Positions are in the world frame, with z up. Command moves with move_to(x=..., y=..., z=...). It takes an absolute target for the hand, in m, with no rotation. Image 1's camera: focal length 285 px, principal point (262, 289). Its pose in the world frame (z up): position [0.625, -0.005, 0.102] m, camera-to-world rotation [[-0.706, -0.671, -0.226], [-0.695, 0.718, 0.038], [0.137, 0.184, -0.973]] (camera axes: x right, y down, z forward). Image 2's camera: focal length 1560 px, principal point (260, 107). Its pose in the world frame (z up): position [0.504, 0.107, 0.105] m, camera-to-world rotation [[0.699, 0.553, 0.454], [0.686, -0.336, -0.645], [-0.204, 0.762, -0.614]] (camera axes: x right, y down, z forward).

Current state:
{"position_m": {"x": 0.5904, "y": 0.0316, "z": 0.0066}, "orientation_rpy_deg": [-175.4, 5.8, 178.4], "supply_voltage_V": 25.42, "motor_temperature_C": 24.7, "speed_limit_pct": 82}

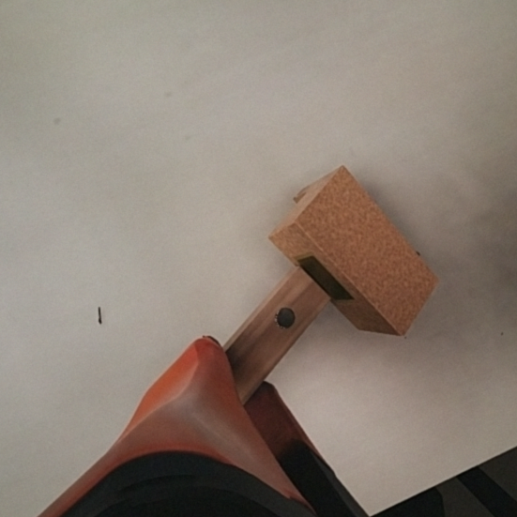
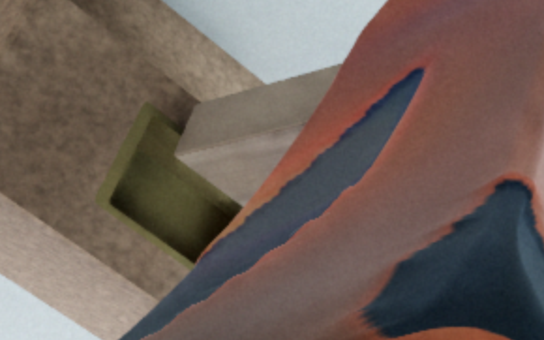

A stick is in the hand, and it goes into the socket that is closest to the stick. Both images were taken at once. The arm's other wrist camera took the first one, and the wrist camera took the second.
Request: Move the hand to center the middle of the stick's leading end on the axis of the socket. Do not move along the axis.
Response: move_to(x=0.5893, y=0.0298, z=0.0123)

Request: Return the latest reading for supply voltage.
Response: 25.42 V

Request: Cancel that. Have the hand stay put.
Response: move_to(x=0.5904, y=0.0316, z=0.0066)
